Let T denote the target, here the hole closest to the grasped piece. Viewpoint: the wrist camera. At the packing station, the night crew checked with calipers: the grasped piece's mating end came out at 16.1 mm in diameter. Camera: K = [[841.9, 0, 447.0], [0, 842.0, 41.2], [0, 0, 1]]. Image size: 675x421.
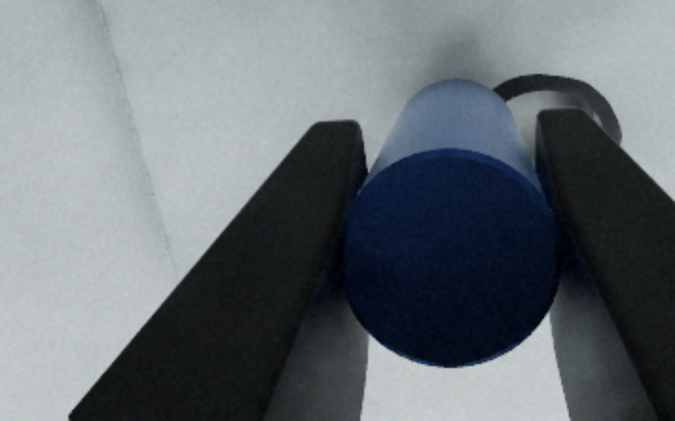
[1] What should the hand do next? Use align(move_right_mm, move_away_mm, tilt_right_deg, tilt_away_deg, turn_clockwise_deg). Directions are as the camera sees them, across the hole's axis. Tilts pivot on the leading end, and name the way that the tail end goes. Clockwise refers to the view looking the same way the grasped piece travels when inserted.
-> align(11.3, 5.6, -1, 25, 0)
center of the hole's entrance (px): [541, 143]
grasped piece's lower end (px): [456, 139]
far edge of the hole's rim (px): [546, 193]
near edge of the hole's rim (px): [536, 90]
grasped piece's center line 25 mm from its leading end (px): [454, 181]
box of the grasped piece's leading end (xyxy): [395, 78, 518, 200]
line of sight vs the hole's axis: 36°
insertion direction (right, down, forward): [-0.02, -0.47, 0.88]
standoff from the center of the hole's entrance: 4.7 mm
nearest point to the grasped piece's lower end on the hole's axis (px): [545, 164]
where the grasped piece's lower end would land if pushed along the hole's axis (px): [455, 119]
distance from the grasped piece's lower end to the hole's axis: 12.6 mm
